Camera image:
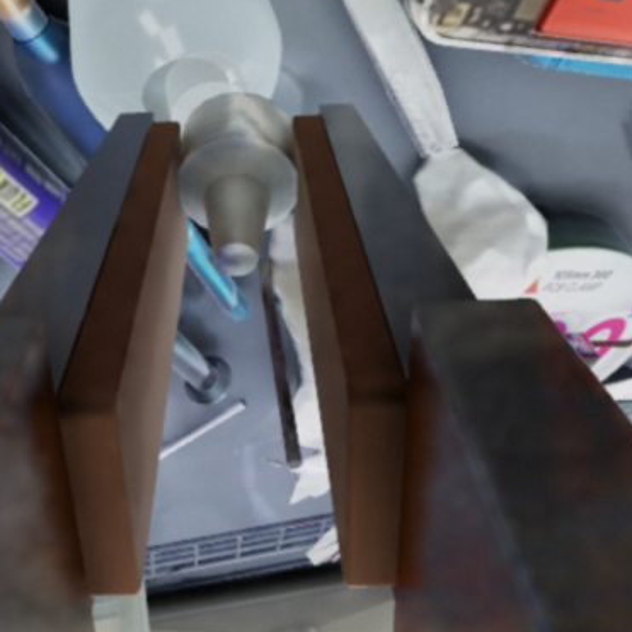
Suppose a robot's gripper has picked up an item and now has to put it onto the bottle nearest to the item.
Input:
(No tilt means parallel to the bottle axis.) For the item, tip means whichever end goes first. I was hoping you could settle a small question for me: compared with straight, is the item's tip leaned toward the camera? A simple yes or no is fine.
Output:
No

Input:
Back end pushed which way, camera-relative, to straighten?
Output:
Away from the camera.

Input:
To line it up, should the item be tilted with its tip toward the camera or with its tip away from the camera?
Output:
Tilt it 10° with its tip toward the camera.

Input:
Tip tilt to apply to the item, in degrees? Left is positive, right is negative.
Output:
+10°

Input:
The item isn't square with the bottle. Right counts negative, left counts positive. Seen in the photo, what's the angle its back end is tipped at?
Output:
10°

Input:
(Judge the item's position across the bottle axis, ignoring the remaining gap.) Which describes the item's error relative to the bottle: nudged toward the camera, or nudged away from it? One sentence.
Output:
It's nudged away from the camera.

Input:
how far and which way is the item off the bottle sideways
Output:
2.1 mm right

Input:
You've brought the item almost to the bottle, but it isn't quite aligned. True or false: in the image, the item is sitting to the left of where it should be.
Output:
False
